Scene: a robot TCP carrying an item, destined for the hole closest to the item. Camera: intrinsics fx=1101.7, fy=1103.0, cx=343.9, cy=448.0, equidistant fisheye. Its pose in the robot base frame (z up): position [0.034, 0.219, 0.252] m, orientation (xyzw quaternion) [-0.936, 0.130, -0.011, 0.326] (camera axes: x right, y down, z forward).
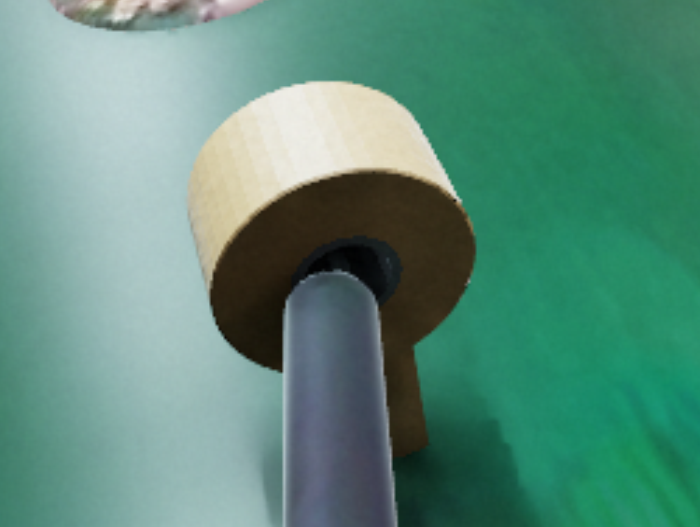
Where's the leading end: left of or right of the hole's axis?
Left
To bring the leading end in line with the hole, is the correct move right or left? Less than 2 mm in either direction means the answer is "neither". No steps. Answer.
Right
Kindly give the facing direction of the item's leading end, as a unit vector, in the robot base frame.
[0.21, 0.97, -0.11]
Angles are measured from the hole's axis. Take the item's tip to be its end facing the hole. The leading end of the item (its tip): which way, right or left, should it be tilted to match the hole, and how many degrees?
Left, 11°
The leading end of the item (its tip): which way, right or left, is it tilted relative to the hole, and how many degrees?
Right, 11°
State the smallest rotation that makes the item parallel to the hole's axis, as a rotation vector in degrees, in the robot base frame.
[6, 0, 12]
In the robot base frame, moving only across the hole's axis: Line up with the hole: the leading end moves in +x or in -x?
+x
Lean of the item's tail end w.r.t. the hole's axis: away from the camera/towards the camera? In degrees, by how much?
Towards, 9°
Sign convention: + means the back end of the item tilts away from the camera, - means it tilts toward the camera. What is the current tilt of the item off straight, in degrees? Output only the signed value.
-9
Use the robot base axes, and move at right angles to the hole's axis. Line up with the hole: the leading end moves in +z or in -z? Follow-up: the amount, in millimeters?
0 mm
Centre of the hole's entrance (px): [346, 281]
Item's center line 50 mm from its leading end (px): [336, 456]
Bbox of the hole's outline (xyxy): [300, 245, 391, 315]
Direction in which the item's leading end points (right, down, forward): [-0.03, -0.72, 0.70]
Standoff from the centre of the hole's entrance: 5 mm
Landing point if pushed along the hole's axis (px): [325, 286]
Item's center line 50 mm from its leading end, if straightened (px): [390, 465]
